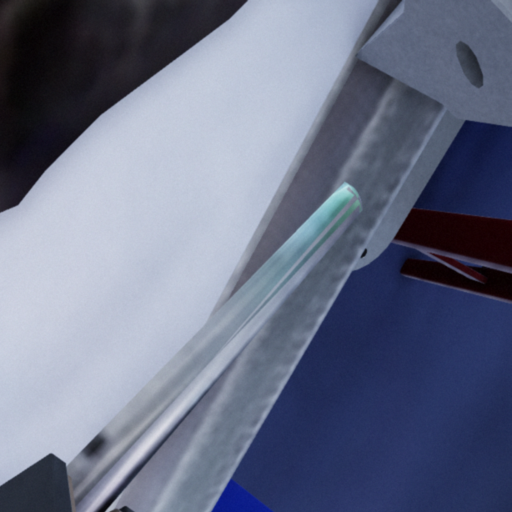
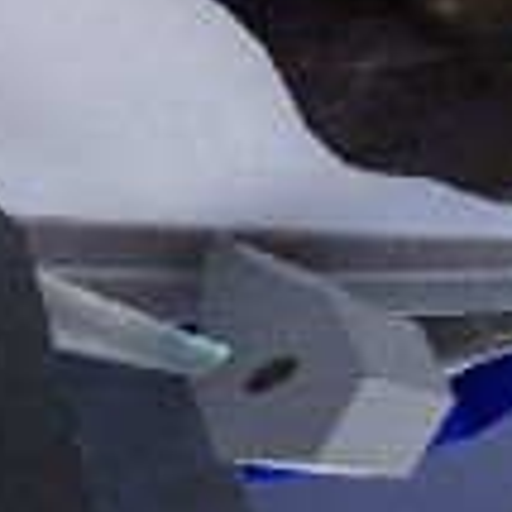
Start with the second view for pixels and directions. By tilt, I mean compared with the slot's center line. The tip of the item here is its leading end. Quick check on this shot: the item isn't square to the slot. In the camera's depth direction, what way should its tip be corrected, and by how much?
Toward the camera, 2°
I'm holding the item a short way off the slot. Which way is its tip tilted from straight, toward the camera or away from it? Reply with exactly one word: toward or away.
away
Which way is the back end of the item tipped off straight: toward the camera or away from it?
The back end is tipped toward the camera.
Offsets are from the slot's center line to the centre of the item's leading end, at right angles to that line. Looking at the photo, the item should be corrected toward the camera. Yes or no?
No
